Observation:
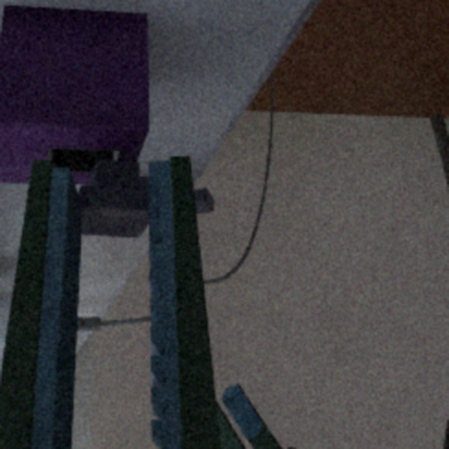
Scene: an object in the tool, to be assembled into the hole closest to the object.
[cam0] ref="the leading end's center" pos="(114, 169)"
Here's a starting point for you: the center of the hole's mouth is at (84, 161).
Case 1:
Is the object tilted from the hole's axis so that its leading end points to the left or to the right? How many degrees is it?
1° right
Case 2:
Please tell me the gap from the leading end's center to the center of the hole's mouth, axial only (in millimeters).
1.8
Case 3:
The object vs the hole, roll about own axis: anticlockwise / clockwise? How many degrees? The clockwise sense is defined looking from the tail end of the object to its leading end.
6° clockwise
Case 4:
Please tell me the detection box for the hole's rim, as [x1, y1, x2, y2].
[51, 149, 119, 172]
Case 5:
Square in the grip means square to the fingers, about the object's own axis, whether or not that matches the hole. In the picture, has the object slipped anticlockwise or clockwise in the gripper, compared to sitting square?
clockwise
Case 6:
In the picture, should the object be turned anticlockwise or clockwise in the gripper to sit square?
anticlockwise
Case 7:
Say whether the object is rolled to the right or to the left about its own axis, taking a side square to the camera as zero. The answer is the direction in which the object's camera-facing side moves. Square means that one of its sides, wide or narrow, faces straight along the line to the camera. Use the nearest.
Right
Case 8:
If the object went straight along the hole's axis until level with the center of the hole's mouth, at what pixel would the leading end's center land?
(114, 161)
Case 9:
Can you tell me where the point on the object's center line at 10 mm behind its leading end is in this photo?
(113, 216)
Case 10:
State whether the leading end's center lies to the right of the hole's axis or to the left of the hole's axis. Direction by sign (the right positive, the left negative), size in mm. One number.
6.3
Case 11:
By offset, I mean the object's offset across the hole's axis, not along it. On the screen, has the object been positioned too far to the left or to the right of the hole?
It has been positioned too far to the right.
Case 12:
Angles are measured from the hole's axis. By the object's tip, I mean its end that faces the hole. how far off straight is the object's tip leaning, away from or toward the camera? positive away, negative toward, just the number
+6°
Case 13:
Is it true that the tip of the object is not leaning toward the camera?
Yes
